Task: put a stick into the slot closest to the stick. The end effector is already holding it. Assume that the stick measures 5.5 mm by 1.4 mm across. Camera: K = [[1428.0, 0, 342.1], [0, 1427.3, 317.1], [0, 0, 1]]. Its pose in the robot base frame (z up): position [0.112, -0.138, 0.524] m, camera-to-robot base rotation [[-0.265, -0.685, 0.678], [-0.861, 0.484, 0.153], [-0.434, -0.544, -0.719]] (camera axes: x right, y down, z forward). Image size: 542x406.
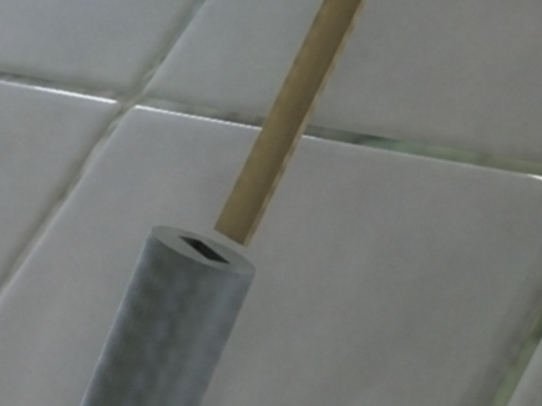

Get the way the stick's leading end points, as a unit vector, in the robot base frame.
[-0.41, 0.83, -0.38]
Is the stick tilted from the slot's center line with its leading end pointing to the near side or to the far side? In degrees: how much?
6 deg to the near side
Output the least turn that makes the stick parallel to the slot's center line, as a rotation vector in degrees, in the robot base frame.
[-6, -4, -2]
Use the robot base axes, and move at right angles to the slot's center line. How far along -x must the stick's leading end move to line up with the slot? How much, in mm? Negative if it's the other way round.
-3.3
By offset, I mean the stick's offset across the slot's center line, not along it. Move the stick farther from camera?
Yes
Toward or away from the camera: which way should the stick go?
Away from the camera
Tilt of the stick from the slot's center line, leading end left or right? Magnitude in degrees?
3 deg left
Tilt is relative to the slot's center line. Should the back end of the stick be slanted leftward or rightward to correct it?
It should be slanted leftward.
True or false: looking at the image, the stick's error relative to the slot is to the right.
True
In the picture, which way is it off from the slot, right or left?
right
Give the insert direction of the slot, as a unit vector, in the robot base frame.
[-0.35, 0.80, -0.48]
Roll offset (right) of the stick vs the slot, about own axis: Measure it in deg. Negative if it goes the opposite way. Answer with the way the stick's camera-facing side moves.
14
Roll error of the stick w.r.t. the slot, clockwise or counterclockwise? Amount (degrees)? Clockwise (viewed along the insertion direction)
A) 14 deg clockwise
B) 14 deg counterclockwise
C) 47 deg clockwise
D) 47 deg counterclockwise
B
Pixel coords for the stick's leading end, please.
(230, 238)
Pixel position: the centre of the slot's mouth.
(203, 249)
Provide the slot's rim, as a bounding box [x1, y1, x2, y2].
[176, 235, 231, 264]
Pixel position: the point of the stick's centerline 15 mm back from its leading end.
(281, 132)
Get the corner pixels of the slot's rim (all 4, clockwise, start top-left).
(176, 235), (199, 240), (231, 264), (208, 259)
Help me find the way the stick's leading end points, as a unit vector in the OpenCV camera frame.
[-0.44, 0.89, 0.12]
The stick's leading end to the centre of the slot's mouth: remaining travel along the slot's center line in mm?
3.3 mm
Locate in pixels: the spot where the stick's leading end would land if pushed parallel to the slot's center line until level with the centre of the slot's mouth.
(220, 261)
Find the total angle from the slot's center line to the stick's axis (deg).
7
